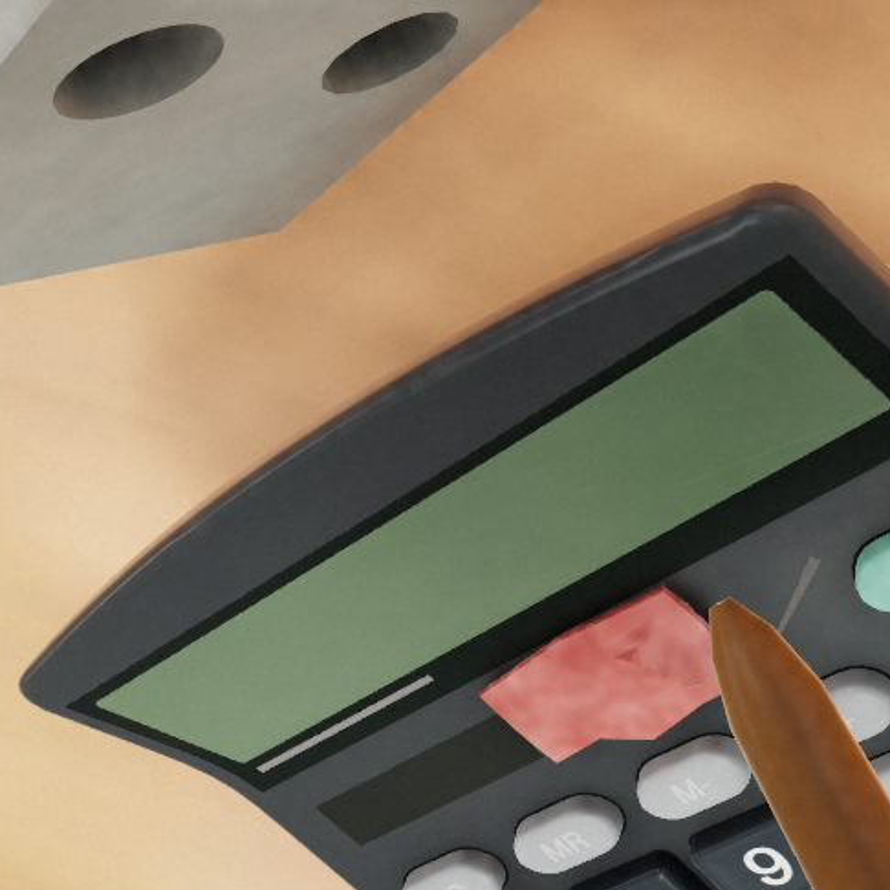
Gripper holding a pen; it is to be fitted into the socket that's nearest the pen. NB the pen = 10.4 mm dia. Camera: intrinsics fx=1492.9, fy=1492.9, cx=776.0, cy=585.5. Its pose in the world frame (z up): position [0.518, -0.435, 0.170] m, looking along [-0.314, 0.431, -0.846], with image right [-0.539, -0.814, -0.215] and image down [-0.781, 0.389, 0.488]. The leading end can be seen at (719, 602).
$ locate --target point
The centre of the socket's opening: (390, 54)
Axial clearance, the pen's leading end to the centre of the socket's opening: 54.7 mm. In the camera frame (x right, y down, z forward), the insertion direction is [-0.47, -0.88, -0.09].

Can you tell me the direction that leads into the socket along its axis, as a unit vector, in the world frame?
[0.97, 0.00, -0.25]
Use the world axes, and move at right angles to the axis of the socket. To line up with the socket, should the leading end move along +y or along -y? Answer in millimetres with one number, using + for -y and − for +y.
-4
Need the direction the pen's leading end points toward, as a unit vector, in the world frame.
[0.96, 0.02, -0.26]
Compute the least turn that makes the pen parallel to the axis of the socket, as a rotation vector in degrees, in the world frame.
[0, 0, -1]
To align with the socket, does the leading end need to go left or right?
left
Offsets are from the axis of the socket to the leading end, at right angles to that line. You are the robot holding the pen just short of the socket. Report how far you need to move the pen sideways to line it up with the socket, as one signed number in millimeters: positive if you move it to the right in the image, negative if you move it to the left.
-3 mm
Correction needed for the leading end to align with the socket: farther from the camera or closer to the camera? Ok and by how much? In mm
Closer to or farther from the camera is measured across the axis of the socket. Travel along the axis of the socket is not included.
farther, 4 mm
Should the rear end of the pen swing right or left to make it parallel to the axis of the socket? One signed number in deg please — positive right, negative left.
-1
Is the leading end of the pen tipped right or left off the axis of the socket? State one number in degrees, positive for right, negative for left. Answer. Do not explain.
-1
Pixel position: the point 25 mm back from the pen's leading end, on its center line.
(856, 851)
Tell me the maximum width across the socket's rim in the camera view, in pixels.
150 px
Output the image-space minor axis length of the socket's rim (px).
52 px
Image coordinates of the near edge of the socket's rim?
(376, 29)
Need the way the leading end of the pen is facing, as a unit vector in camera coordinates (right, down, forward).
[-0.48, -0.88, -0.07]
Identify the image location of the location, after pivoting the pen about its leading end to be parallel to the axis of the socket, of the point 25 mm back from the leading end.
(852, 852)
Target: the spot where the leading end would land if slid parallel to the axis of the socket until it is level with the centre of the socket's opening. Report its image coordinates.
(411, 26)
